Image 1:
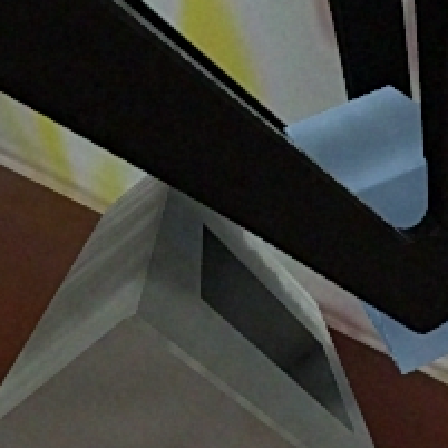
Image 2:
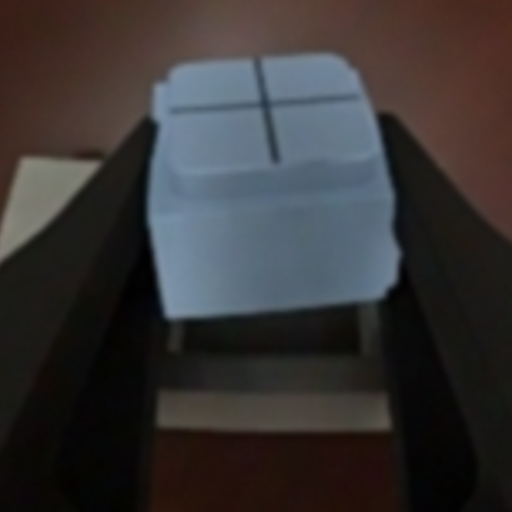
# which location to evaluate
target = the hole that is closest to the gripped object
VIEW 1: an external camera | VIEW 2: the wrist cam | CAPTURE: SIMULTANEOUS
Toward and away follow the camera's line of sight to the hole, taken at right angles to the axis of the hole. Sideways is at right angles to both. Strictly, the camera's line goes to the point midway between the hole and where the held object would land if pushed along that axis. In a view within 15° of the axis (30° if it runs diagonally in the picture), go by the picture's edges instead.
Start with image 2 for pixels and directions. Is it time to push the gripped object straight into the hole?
No. Tilt the gripped object's rear end 15° toward the camera, pivoting on its leading end. Twist it 8° clockwise, as seen from its rear end. Shift the gripped object 2.9 mm away from the camera. Then push it straight in.
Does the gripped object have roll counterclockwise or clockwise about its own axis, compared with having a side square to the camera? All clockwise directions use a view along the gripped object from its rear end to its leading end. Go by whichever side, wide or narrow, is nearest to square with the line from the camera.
counterclockwise
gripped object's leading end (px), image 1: (344, 254)
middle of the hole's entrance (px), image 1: (278, 327)
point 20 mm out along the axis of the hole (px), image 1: (370, 255)
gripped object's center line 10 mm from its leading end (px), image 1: (398, 230)
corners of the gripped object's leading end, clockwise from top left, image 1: (282, 127), (332, 200), (403, 376), (350, 285)
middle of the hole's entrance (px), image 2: (271, 269)
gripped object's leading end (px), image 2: (269, 234)
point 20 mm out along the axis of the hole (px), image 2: (269, 206)
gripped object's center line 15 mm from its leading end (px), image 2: (266, 157)
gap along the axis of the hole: 16.7 mm
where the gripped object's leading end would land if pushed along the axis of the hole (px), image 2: (270, 284)
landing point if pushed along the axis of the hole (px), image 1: (266, 315)
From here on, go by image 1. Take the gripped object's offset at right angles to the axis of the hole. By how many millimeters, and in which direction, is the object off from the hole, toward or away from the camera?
1.1 mm toward the camera
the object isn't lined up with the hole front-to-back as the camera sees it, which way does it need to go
back, away from the camera
